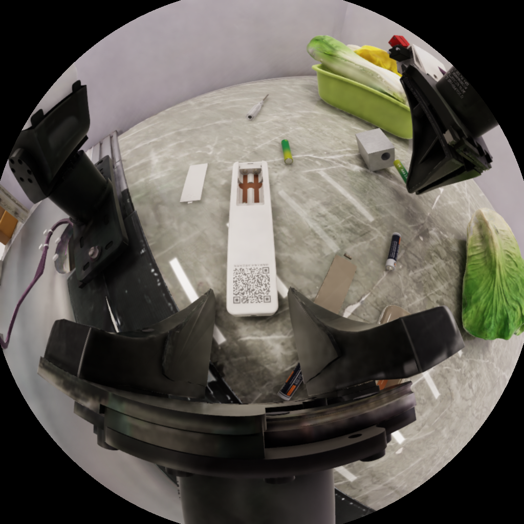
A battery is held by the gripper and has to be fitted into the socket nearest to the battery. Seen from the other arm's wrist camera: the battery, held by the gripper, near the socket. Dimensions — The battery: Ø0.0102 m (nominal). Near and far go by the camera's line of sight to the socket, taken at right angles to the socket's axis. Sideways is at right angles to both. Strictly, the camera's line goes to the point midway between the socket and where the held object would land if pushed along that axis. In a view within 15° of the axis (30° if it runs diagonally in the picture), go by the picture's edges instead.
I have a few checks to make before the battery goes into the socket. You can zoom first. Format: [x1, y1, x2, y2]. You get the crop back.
[350, 130, 450, 230]
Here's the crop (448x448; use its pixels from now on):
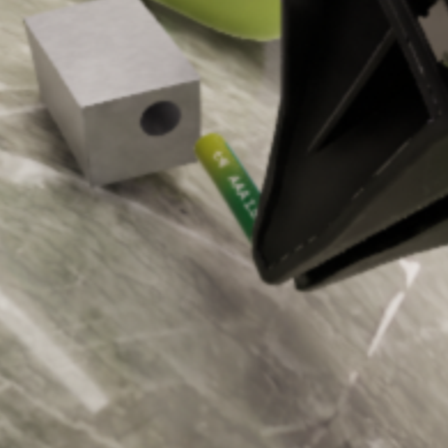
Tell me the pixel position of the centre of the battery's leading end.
(208, 145)
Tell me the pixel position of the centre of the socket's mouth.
(160, 118)
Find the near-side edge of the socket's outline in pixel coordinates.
(151, 105)
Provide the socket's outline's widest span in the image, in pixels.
43
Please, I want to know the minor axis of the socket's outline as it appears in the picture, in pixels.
32
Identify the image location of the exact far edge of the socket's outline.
(169, 131)
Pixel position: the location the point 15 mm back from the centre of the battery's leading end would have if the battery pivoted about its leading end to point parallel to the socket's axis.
(232, 184)
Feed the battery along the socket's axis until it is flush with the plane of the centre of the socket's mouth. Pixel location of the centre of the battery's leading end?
(180, 102)
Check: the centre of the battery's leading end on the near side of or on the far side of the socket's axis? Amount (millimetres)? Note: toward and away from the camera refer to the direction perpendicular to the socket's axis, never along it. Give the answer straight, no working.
1 mm to the near side
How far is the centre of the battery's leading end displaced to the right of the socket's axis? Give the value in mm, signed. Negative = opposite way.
8
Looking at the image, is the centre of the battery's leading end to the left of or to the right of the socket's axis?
right
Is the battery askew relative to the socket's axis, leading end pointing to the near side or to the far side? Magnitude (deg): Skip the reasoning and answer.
0°
